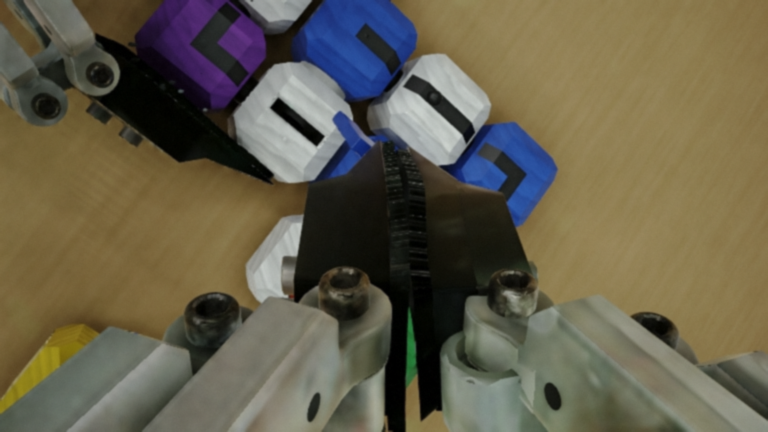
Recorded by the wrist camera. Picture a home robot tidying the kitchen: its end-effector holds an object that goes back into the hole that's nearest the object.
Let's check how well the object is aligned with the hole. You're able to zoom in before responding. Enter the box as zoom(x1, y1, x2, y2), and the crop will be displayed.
zoom(230, 40, 440, 250)
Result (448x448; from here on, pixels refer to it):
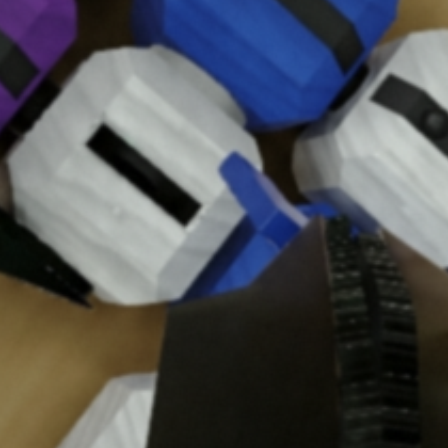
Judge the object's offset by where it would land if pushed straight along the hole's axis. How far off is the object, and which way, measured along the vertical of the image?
4 mm toward the bottom
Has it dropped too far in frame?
Yes
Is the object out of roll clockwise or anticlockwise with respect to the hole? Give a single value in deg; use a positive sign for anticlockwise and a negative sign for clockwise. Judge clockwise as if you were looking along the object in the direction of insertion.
1.6
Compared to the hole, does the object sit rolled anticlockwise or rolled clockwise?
Anticlockwise
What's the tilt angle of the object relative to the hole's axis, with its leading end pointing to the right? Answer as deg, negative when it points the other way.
2.0
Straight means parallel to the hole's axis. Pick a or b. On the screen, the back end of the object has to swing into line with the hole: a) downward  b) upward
b
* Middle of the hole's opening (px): (145, 175)
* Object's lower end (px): (272, 196)
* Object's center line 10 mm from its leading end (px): (295, 226)
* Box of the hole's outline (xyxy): [85, 121, 203, 228]
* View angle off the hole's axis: 11.9 deg
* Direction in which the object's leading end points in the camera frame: [-0.27, -0.42, 0.86]
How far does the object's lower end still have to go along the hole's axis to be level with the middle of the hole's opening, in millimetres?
Hard to tell when looking along the axis: roughly 15 to 34 mm. A look from the side would settle it.
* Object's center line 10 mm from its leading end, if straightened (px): (300, 192)
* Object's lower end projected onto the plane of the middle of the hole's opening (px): (204, 205)
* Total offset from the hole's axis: 9 mm
